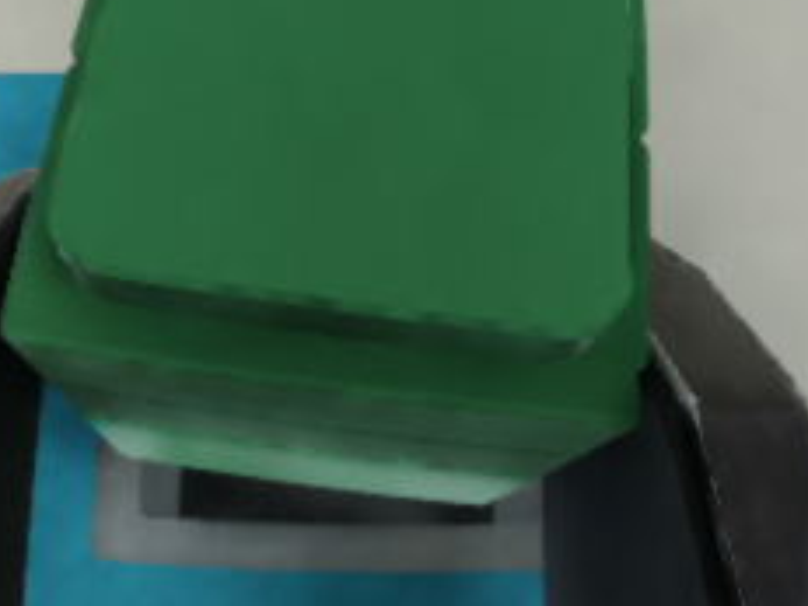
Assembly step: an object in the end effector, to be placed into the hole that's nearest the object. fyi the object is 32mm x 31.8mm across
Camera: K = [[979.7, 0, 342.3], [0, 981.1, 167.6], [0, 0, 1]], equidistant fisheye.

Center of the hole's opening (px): [343, 329]
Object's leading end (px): [327, 307]
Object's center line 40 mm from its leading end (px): [362, 78]
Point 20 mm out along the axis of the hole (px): [348, 270]
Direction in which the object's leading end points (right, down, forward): [-0.06, 0.42, 0.91]
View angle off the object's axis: 17°
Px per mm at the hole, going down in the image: 10.1

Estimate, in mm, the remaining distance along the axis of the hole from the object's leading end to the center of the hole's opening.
Can't tell exactly from nearly end-on: probably 4 to 15 mm. A look from the side would help.
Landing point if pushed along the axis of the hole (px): [327, 328]

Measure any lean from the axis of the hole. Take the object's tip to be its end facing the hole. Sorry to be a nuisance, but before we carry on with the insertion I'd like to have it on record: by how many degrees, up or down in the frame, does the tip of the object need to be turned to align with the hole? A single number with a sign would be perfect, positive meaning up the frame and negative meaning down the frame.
+2°

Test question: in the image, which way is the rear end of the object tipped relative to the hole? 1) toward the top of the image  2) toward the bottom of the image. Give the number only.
1

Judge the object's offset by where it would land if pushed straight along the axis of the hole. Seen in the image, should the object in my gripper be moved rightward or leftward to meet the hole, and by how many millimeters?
Rightward, 2 mm

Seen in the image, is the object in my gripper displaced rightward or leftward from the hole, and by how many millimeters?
Leftward, 2 mm

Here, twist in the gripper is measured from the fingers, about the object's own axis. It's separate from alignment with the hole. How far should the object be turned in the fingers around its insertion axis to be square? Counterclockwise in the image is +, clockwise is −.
6°

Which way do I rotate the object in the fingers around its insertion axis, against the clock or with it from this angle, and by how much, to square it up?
Against the clock, 6°

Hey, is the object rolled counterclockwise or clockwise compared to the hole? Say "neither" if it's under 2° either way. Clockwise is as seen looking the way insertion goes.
Clockwise

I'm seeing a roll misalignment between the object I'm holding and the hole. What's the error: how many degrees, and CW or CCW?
6° CW

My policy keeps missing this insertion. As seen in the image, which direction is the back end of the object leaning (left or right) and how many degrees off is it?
Right, 2 degrees

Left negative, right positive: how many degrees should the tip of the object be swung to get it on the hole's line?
2°
